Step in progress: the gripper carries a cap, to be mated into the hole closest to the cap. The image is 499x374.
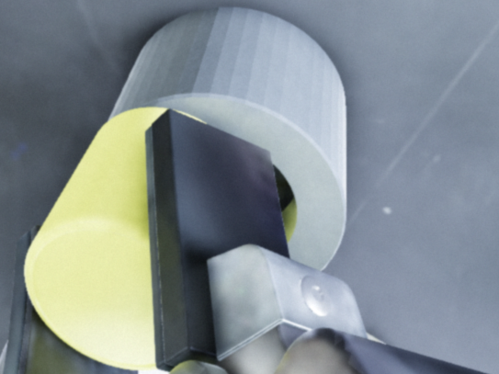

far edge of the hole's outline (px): (195, 266)
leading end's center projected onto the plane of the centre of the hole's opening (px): (168, 171)
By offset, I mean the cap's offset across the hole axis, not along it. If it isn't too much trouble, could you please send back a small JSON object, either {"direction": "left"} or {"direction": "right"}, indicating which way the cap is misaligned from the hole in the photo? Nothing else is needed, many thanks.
{"direction": "left"}
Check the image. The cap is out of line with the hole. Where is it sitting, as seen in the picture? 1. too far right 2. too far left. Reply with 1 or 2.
2
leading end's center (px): (167, 176)
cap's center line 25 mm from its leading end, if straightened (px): (133, 282)
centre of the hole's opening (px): (212, 206)
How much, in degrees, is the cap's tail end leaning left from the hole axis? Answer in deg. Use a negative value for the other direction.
4.2
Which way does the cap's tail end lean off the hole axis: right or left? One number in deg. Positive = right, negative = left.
-4.2
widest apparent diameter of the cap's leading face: 165 px
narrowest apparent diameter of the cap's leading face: 126 px
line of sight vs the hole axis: 42.6°
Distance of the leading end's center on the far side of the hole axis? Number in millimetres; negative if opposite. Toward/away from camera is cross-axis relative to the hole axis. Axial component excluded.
-5
